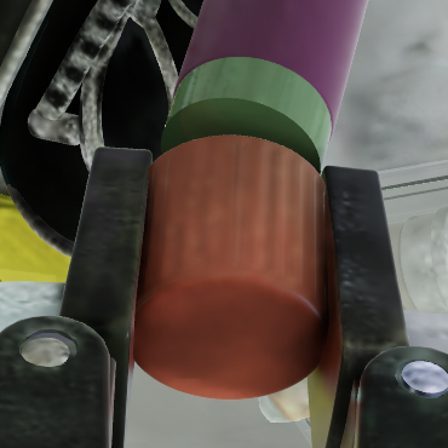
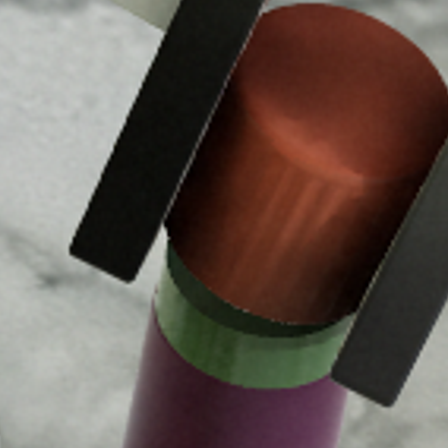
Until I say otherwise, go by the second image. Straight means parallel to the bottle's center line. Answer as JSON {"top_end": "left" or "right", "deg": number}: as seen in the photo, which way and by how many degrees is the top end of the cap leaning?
{"top_end": "right", "deg": 10}
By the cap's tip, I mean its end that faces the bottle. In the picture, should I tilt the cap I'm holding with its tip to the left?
No
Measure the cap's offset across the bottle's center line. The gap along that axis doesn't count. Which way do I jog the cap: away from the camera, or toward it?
away
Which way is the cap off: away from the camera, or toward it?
toward
